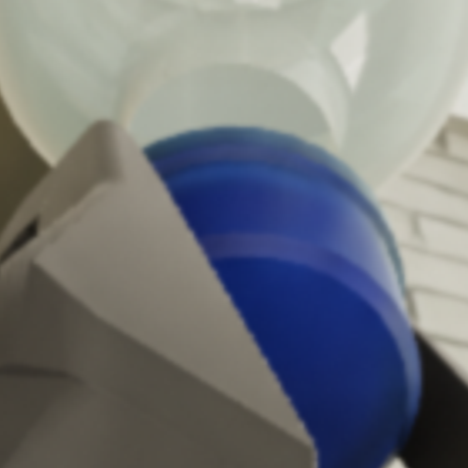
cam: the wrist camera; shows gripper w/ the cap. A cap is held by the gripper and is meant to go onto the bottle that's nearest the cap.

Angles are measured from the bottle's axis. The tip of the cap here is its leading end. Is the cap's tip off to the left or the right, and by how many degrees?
The left, 3°
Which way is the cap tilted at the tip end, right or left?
Left
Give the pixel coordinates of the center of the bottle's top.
(229, 163)
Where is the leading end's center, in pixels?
(228, 280)
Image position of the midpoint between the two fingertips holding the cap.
(217, 256)
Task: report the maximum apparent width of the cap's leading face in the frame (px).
342
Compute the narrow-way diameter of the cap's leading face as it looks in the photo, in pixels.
294
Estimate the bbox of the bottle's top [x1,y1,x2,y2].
[120, 63, 337, 260]
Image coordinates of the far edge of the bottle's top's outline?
(229, 260)
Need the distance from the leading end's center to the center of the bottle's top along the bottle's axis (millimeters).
26.4
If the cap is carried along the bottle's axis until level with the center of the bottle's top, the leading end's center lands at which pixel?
(229, 165)
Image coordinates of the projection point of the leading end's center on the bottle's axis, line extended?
(229, 278)
